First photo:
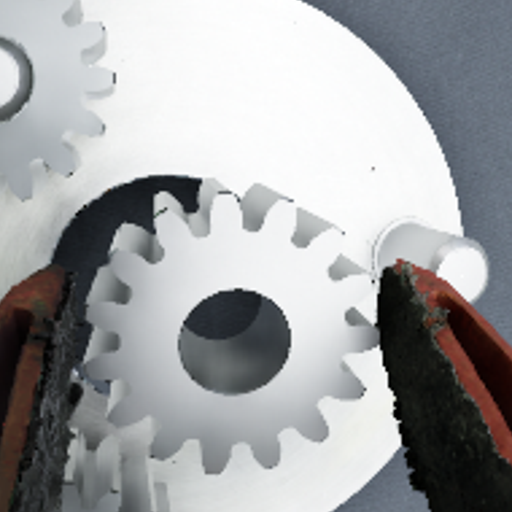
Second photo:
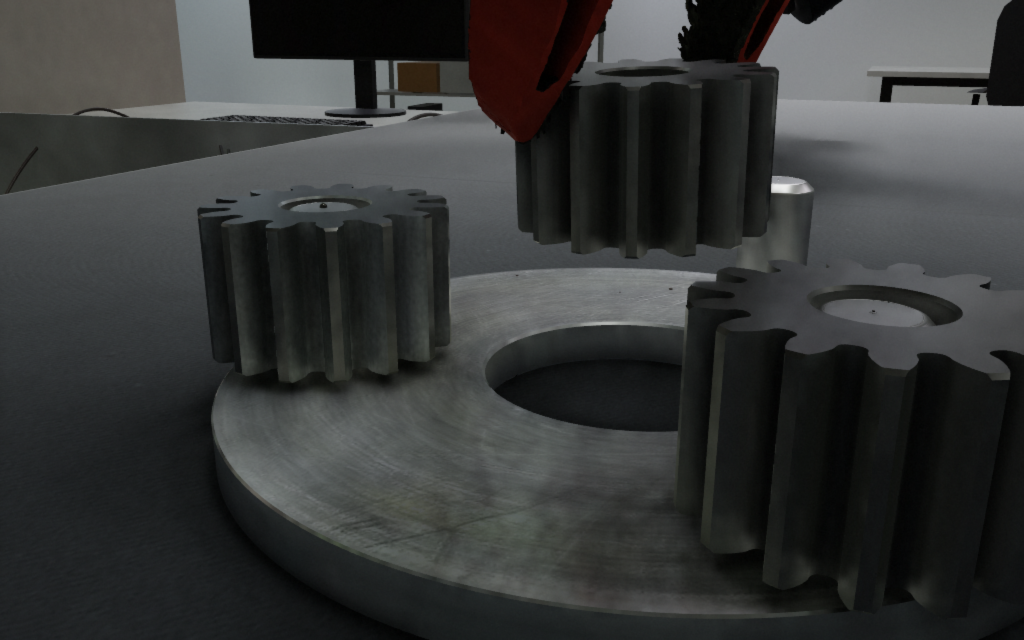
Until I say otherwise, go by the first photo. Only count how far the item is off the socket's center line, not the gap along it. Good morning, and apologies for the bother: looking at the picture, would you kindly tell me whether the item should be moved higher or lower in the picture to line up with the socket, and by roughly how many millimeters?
Lower, by 5 mm
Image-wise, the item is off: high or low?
High
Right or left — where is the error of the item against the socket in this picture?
Right
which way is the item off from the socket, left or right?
right
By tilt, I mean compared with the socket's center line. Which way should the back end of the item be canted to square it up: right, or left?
It should be canted right.
